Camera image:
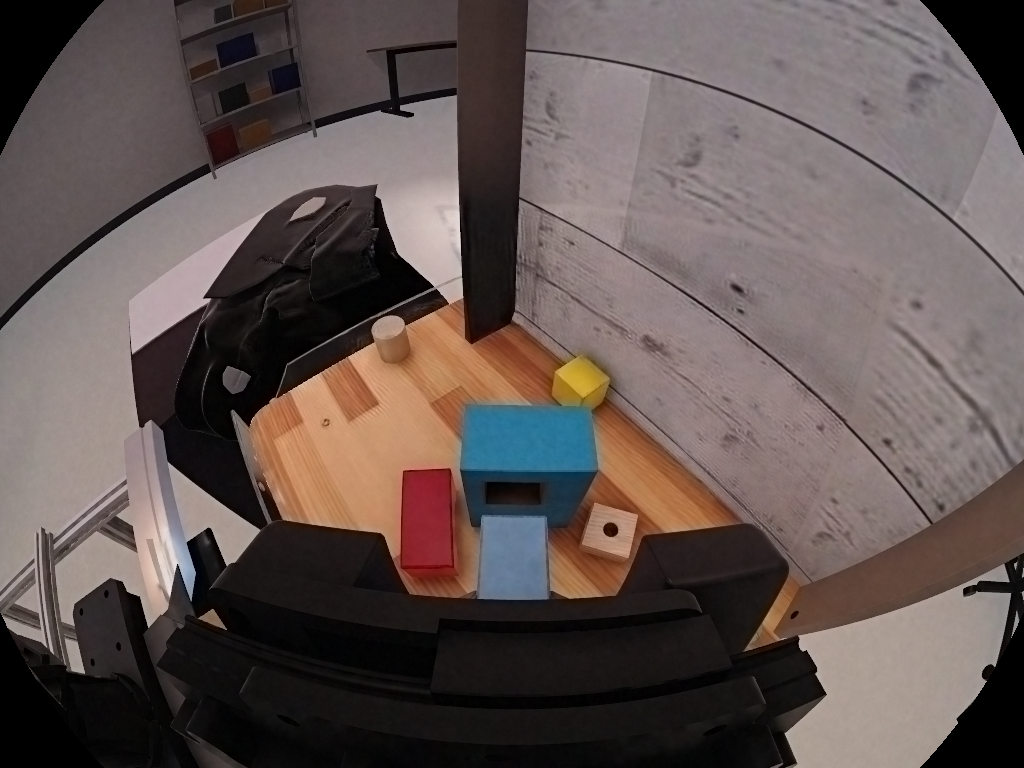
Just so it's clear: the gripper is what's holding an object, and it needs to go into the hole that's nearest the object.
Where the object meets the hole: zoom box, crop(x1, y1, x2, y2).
crop(440, 430, 630, 620)
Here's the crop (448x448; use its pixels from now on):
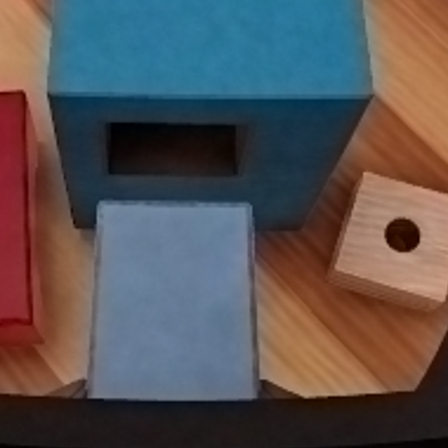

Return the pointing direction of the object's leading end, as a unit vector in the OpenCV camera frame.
[0.01, -0.63, 0.77]

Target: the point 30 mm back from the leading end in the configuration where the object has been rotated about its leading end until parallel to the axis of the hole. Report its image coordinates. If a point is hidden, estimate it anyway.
(173, 389)

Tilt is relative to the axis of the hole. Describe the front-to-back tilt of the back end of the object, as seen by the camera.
Leaning toward the camera

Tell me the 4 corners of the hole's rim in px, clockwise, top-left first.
(104, 122), (250, 124), (236, 176), (108, 174)

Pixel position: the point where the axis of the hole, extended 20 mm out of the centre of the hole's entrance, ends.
(174, 243)

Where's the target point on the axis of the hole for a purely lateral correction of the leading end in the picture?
(174, 245)

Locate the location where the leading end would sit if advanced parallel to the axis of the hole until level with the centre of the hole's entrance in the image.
(173, 139)

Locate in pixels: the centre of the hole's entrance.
(174, 151)

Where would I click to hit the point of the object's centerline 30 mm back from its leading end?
(172, 380)

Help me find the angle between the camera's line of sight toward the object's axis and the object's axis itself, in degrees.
61°

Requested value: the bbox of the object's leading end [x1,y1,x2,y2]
[97, 196, 252, 268]

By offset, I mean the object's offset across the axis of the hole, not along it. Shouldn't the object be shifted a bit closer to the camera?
No

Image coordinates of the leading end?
(173, 235)

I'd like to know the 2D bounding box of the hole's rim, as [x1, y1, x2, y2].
[104, 122, 250, 176]
